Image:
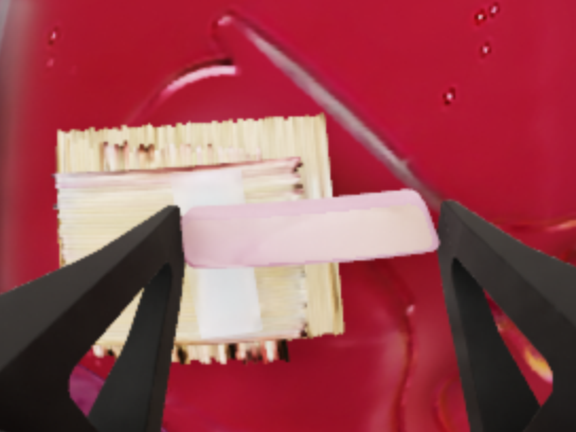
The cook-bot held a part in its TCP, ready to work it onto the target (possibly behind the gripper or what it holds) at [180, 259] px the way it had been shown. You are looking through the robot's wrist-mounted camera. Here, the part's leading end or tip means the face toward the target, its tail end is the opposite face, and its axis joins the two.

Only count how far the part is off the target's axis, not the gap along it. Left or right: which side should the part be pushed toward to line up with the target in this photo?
left

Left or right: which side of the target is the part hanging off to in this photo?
right

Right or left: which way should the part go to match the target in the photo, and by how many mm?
Left, 34.3 mm

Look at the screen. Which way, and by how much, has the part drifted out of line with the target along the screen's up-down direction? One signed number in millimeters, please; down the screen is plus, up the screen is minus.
-11.2 mm

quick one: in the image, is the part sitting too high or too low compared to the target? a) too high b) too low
a

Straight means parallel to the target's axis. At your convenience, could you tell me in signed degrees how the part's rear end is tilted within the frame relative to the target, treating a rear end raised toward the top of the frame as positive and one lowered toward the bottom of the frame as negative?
-10°

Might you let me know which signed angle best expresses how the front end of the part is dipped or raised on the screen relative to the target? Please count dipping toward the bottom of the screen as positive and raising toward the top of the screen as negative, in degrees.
-10°

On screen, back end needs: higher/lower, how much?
Higher, 10°

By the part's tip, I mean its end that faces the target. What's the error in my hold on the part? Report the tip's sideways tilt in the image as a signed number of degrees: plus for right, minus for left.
9°

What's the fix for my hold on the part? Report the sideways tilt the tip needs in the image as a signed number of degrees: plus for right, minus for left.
-9°

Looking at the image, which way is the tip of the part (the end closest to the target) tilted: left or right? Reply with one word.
right
